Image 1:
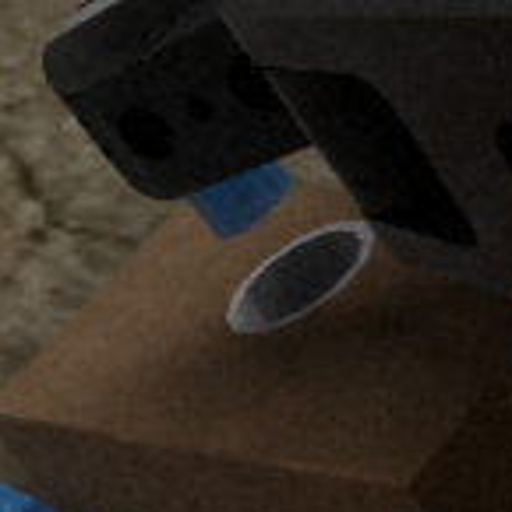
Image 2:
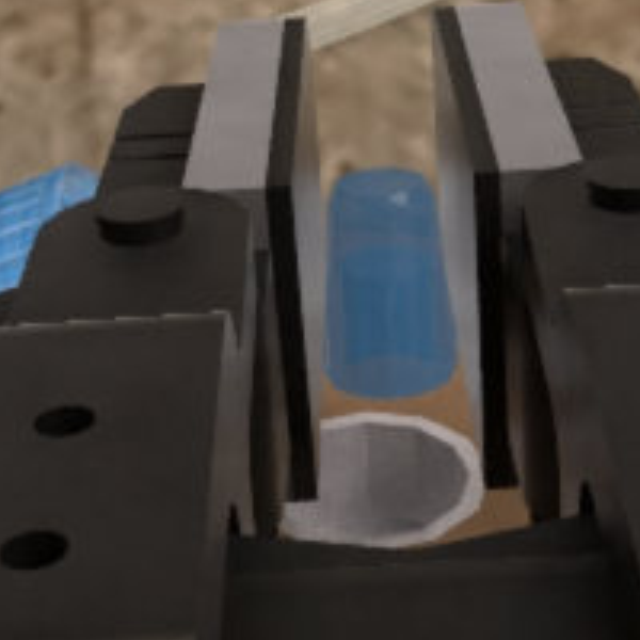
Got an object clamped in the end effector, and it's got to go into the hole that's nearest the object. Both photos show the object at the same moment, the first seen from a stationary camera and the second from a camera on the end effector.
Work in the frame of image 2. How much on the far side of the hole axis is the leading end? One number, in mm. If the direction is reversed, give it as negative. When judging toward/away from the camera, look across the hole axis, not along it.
1.9
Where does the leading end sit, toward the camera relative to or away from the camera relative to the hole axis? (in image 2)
away
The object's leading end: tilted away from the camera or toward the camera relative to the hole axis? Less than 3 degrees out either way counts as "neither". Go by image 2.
toward
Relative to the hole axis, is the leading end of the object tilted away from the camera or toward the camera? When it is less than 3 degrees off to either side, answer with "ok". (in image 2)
toward
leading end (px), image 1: [255, 208]
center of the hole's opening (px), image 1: [298, 276]
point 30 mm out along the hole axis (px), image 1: [163, 71]
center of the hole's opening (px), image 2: [368, 478]
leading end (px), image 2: [390, 373]
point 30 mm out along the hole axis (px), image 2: [352, 160]
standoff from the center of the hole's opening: 9.3 mm
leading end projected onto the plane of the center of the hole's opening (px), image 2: [394, 464]
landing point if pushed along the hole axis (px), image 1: [294, 267]
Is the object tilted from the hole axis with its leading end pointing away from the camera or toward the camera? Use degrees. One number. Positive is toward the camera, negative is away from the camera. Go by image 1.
5
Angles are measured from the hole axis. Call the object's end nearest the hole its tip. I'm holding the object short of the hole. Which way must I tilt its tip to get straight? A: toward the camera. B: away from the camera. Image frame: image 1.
B
